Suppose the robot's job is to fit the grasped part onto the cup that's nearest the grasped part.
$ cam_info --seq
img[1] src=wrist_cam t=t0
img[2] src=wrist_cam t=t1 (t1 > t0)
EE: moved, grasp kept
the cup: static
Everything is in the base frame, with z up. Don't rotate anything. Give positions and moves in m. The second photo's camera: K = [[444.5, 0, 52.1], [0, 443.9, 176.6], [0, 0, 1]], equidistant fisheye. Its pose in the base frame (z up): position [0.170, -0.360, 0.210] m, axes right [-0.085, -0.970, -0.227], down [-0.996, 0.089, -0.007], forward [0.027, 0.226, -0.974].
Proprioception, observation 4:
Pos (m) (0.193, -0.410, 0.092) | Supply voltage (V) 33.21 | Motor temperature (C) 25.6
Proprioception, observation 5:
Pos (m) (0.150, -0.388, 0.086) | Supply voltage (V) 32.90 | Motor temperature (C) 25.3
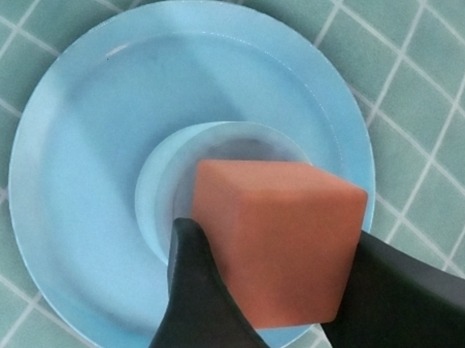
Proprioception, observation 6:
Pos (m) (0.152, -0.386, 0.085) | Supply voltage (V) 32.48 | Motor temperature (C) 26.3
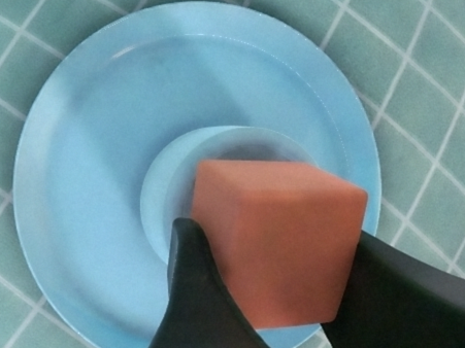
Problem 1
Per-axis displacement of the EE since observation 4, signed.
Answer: (-0.041, 0.024, -0.007)
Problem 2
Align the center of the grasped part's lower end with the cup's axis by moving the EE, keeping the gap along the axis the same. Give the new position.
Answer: (0.151, -0.390, 0.085)
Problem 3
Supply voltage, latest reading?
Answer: 32.48 V
